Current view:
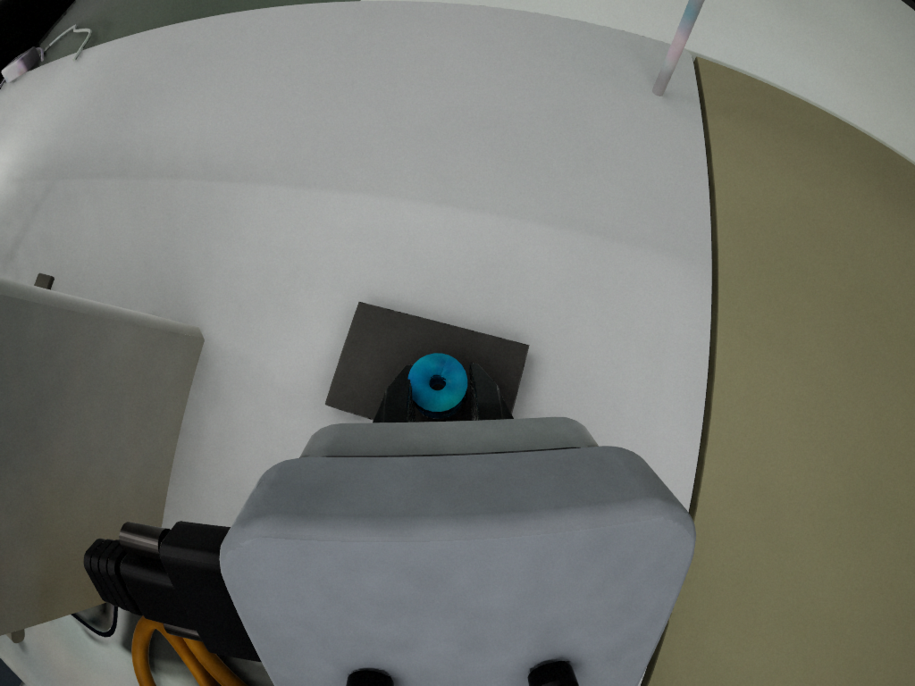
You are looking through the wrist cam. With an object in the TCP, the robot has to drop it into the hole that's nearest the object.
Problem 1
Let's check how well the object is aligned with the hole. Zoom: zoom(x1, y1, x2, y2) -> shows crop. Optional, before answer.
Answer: zoom(390, 320, 510, 440)
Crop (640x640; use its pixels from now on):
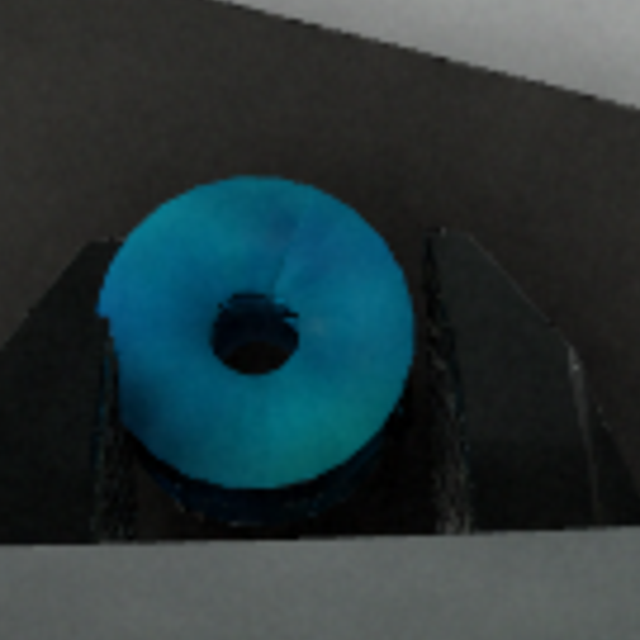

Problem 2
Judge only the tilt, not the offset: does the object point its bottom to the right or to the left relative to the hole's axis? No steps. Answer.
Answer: left

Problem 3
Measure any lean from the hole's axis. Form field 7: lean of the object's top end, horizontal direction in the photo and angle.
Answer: Right, 3°

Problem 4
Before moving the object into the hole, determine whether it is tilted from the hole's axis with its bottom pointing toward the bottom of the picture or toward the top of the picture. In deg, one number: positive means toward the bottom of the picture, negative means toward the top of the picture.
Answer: 4

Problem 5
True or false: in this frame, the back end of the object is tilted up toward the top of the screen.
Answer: True

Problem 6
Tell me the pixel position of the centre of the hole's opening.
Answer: [270, 398]

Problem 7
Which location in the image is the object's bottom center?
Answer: [259, 382]

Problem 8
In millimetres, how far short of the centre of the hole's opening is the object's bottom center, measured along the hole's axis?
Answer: Can't tell exactly from nearly end-on: roughly 4 to 23 mm. A side view would settle it.

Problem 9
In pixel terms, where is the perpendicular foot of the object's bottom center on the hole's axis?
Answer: [260, 381]

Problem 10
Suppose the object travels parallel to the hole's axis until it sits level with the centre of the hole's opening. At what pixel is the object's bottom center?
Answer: [269, 399]

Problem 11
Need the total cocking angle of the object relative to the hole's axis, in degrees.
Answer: 5°
